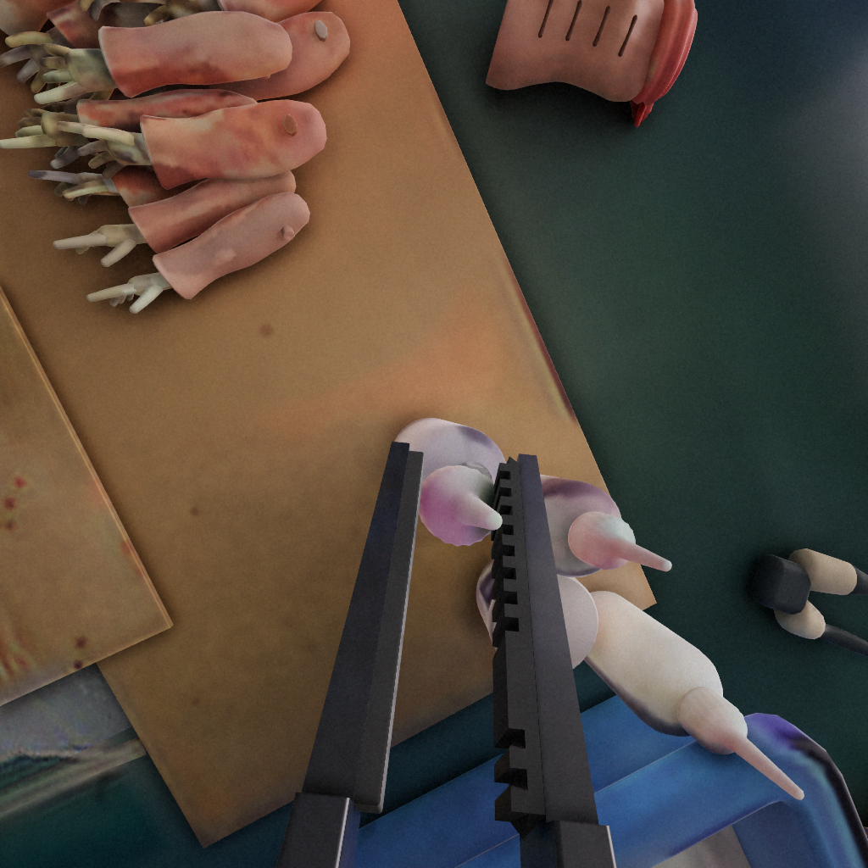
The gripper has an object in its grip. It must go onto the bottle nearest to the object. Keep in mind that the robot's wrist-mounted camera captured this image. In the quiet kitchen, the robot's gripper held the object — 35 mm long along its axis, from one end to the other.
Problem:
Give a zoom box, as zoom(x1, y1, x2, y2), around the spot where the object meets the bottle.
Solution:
zoom(300, 380, 520, 600)
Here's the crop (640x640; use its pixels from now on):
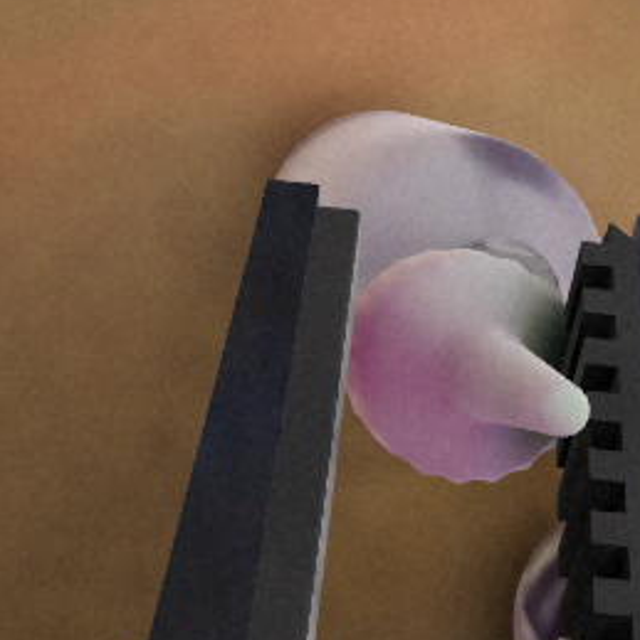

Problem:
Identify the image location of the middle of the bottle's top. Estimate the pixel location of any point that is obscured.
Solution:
[502, 311]

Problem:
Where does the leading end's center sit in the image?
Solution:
[444, 354]

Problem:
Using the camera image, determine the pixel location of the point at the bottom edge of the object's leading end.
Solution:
[446, 463]

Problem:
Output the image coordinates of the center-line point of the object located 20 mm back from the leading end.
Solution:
[497, 379]

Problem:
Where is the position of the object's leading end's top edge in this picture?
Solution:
[442, 247]

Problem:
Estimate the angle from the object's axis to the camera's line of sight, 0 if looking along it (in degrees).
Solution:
11

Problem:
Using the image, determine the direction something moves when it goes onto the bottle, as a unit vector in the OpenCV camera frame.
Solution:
[-0.10, -0.06, 0.99]

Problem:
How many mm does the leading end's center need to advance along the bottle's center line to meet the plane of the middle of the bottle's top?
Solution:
Hard to tell when looking along the axis: probably 25 to 39 mm. A side view would help.

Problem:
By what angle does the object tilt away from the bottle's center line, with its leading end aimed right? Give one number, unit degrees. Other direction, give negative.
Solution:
-1

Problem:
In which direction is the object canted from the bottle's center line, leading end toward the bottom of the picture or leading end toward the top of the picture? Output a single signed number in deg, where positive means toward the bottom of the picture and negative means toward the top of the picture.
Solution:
+8

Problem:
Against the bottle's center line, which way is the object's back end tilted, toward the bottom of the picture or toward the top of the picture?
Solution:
Up

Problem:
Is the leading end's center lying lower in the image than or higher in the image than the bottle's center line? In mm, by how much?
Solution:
1.8 mm higher

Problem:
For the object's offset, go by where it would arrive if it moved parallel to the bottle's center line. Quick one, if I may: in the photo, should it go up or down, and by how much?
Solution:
Down, 1.8 mm
